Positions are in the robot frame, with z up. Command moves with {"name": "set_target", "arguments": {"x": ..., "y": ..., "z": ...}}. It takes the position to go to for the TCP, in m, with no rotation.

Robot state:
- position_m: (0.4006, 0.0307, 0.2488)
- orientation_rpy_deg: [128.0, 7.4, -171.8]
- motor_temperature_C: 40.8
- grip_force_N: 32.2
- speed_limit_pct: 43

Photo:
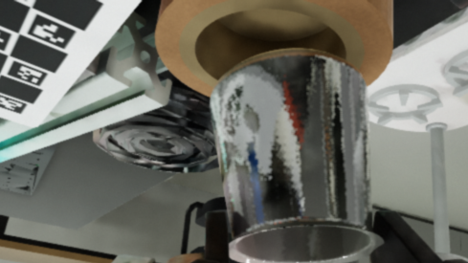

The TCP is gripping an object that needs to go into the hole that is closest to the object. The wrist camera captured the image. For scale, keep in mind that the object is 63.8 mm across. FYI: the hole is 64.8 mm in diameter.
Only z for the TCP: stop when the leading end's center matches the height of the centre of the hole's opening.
{"name": "set_target", "arguments": {"x": 0.4006, "y": 0.0307, "z": 0.2320}}
